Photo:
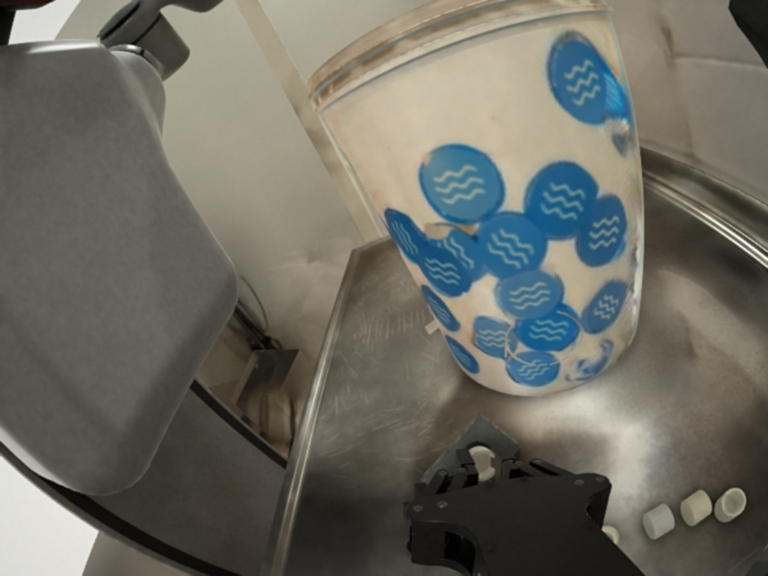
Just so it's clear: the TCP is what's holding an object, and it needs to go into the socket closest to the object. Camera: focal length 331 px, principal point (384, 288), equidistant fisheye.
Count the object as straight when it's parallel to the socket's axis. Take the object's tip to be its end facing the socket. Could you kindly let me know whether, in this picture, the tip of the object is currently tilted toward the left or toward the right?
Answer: The tip is tilted toward the left.
